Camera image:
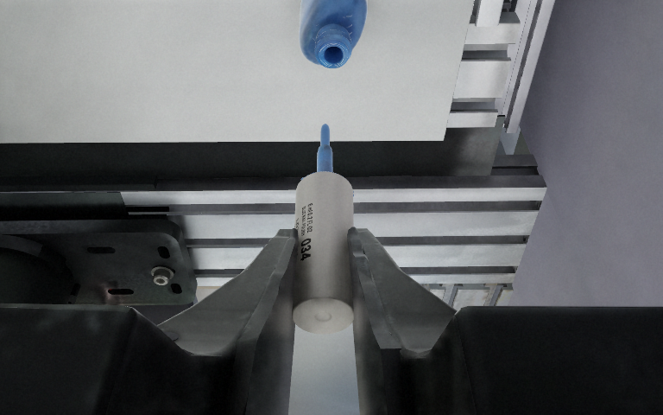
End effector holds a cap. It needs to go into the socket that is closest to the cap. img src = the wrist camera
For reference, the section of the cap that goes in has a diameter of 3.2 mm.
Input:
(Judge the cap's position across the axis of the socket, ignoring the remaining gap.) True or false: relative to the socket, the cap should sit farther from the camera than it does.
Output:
False

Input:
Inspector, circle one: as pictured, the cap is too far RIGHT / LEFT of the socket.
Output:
Left

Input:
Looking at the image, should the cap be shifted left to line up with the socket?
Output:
No

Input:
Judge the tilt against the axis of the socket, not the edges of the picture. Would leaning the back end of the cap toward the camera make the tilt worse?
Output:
Yes

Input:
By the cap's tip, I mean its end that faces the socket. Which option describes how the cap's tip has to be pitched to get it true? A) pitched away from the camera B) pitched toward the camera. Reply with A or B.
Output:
B

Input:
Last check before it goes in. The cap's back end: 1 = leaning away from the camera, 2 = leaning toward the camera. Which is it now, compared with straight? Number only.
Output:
2
